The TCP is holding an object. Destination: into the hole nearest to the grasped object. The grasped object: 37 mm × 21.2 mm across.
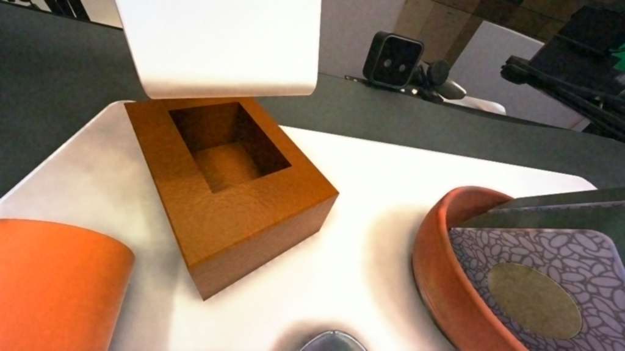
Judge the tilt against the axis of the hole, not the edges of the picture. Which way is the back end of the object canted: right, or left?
It's canted left.

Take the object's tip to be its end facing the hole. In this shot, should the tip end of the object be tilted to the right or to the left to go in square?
It should be tilted to the left.

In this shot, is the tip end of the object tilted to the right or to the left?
It's tilted to the right.

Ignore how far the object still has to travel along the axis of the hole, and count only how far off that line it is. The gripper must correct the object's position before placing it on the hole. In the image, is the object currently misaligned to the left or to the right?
To the right

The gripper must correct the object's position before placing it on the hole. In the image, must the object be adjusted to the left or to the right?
To the left

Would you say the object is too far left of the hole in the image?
No

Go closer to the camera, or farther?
Farther.

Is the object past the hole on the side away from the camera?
No

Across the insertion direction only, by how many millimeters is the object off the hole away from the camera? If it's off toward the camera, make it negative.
-20.7 mm

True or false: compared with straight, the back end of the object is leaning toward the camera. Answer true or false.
false

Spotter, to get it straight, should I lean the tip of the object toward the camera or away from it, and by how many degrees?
Away from the camera, 19.9°

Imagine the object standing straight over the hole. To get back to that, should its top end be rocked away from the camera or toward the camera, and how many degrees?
Toward the camera, 19.9 degrees.
